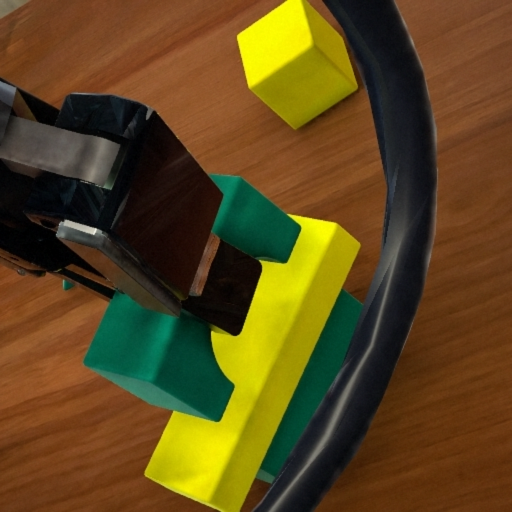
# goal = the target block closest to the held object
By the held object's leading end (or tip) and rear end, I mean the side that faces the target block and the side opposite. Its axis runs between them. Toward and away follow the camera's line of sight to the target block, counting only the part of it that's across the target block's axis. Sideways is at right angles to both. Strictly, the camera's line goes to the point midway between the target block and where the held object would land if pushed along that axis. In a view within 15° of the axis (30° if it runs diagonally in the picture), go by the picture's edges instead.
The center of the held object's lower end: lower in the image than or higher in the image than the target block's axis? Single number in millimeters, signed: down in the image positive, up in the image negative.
-6
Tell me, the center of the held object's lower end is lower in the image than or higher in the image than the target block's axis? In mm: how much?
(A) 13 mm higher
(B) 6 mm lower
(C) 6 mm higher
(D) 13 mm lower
C
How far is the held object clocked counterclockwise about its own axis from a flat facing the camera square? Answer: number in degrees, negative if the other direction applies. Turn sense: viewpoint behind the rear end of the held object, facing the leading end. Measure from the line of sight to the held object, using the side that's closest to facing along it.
17
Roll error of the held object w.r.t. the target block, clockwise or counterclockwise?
Counterclockwise
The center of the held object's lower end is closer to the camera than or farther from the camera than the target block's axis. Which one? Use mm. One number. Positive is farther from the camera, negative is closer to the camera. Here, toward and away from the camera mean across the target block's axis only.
-8
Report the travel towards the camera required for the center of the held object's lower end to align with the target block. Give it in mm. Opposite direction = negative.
-8
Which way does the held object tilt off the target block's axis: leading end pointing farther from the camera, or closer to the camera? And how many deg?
0°
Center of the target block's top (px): (239, 348)
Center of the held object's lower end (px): (227, 316)
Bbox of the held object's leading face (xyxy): [150, 218, 304, 424]
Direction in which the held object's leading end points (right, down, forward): [0.59, 0.45, 0.67]
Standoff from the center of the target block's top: 19 mm
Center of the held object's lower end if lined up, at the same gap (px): (199, 321)
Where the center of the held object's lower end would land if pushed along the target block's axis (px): (266, 344)
